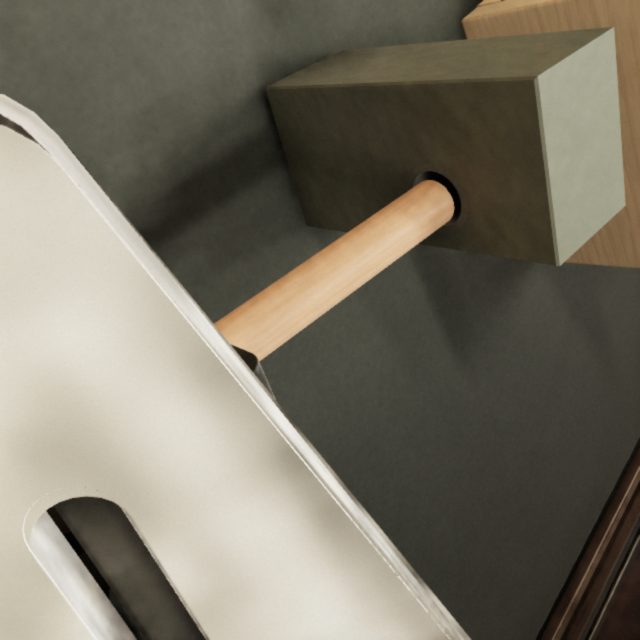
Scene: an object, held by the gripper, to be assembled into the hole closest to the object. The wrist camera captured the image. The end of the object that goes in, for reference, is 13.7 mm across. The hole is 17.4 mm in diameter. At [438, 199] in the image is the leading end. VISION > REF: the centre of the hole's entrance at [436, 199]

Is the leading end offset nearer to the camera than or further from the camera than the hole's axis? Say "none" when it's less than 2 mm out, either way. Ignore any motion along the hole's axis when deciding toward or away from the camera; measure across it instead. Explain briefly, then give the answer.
Leading end at [438, 199], hole at [436, 199]
Gap along the axis ≈ 2.0 mm
Pushed straight in, it lands at [442, 196]
Its miss has a component of 6.3 px nearer to the camera
Scale that way ≈ 2.46 px/mm
Offset = 6.3 / 2.46 = 2.6 mm
Final answer: Nearer

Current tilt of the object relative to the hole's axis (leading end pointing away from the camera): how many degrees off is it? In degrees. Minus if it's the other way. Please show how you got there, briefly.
Leading end at [438, 199]
50 mm back along its center line: [314, 287]
If it were straight, that would be at [319, 284]
The difference has a component of 6.5 px further from the camera
At about 2.12 px/mm, that's 6.5 / 2.12 = 3.1 mm
Its back end leans asin(3.1 / 50) = 4° that way, so its leading end points nearer to the camera
Final answer: -4
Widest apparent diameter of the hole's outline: 60 px
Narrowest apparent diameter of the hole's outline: 42 px
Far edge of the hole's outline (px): [419, 211]
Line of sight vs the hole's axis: 46°
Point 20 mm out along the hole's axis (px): [393, 229]
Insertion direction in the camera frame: [0.68, -0.51, 0.52]
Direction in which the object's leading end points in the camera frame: [0.71, -0.53, 0.47]
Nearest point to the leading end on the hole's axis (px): [432, 202]
